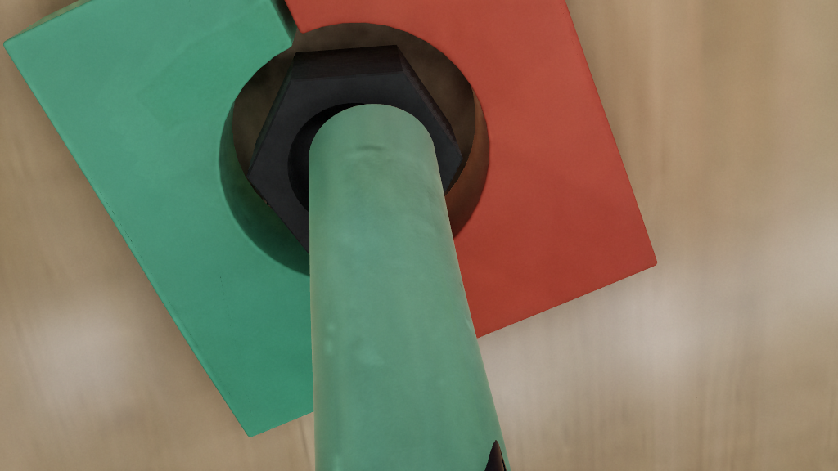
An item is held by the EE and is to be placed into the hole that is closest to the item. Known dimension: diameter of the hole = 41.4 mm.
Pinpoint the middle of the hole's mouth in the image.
[355, 168]

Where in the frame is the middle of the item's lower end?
[371, 157]

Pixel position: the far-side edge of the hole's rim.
[359, 230]

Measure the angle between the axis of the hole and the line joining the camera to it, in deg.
19 degrees

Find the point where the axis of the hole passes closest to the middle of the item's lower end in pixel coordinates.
[355, 180]

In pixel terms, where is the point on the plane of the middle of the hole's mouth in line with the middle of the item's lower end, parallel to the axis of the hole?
[371, 146]

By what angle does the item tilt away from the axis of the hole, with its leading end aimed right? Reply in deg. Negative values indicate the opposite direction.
-1

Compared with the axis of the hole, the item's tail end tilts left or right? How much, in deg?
right, 1 degree

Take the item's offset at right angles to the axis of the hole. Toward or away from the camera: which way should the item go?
Away from the camera

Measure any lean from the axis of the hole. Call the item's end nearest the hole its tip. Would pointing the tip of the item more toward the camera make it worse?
Yes
